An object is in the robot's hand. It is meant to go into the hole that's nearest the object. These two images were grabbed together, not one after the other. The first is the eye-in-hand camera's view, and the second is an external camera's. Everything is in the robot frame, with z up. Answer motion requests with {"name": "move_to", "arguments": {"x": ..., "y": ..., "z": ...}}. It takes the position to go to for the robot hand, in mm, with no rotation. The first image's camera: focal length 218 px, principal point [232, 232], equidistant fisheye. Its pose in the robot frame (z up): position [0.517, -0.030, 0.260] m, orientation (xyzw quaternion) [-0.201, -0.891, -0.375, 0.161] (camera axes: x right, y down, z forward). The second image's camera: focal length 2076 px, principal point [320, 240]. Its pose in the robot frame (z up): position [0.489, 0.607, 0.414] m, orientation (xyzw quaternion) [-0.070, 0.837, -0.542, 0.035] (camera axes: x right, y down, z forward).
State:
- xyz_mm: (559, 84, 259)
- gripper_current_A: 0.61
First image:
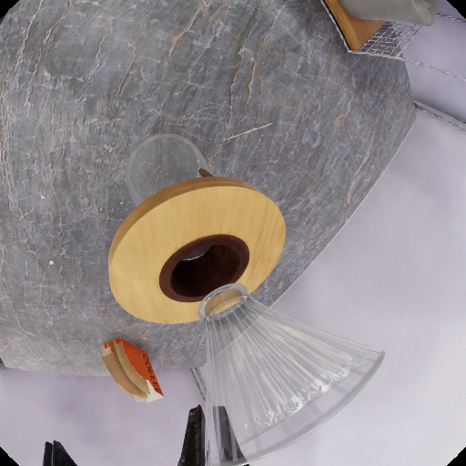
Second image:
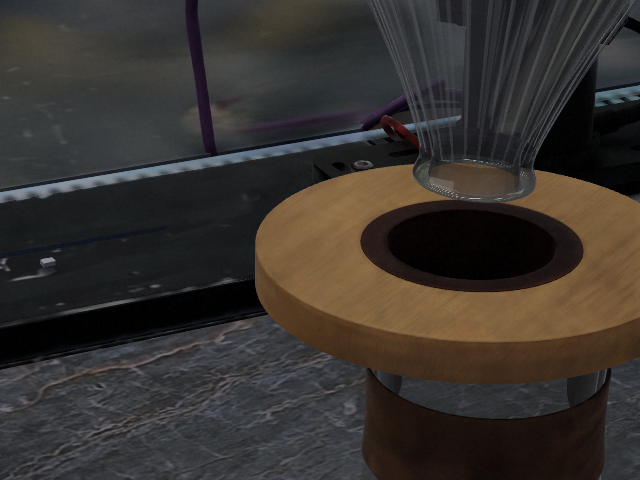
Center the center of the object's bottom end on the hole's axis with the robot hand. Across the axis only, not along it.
{"name": "move_to", "arguments": {"x": 559, "y": 79, "z": 259}}
